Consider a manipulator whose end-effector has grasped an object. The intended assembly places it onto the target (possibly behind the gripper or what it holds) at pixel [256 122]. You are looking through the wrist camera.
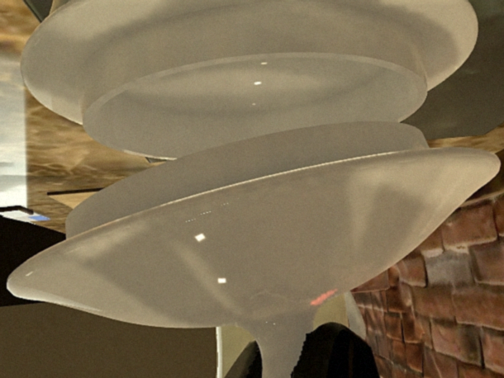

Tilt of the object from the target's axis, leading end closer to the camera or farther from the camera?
farther

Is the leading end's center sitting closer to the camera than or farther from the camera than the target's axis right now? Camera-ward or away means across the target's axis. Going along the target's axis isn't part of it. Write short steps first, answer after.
Leading end at x=249, y=190, target at x=256, y=122
Gap along the axis ≈ 16.3 mm
Pushed straight on, it lands at x=242, y=117
Its miss has a component of 5.4 px closer to the camera
Scale that way ≈ 1.31 px/mm
Offset = 5.4 / 1.31 = 4.1 mm
Final answer: closer

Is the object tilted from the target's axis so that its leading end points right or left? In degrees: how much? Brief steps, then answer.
Leading end at x=249, y=190
30 mm back along its center line: x=283, y=329
If it were straight, that would be at x=262, y=333
The difference has a component of 21.3 px right
At about 4.86 px/mm, that's 21.3 / 4.86 = 4.4 mm
Its tail end leans asin(4.4 / 30) = 8° that way, so its leading end points left
Final answer: 8° left

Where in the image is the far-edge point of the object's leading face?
x=254, y=217

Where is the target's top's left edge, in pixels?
x=89, y=137

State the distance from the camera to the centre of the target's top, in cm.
12.6 cm

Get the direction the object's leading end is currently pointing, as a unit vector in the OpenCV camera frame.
[-0.24, -0.95, 0.19]

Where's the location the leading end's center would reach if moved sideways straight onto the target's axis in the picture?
x=263, y=192
